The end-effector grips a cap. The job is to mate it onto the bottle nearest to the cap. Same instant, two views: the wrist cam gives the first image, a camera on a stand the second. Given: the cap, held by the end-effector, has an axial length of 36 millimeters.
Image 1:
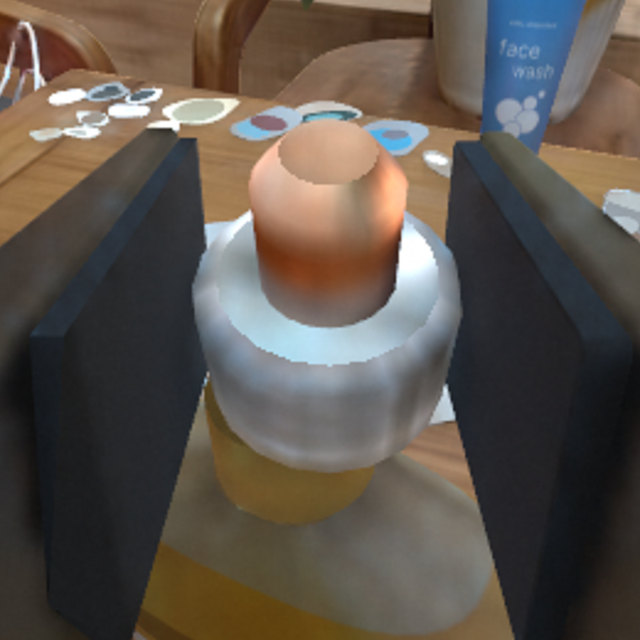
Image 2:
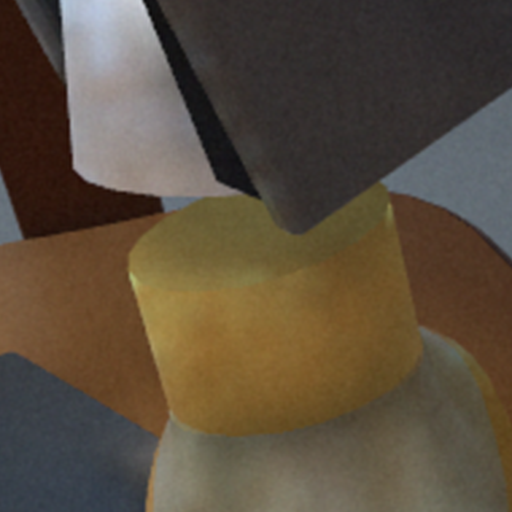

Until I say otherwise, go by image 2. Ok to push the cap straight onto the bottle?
Not yet. Swing the cap's top 12° left and 5° to the near side, pivoting on its lower end. Shift the cap 5.6 mm to the near side. Then push it straight on.
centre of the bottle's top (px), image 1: (292, 387)
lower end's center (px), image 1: (328, 367)
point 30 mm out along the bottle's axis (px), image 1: (282, 200)
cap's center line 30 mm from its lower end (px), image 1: (328, 200)
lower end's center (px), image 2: (236, 150)
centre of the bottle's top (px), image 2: (256, 228)
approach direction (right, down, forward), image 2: [0.31, 0.82, 0.48]
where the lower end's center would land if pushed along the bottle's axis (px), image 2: (251, 207)
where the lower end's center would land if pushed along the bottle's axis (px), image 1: (328, 398)
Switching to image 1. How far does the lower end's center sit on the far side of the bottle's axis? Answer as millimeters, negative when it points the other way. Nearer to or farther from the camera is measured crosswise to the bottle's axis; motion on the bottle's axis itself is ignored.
-2.3
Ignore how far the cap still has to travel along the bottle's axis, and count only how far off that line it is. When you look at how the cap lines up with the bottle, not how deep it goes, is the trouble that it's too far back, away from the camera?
No
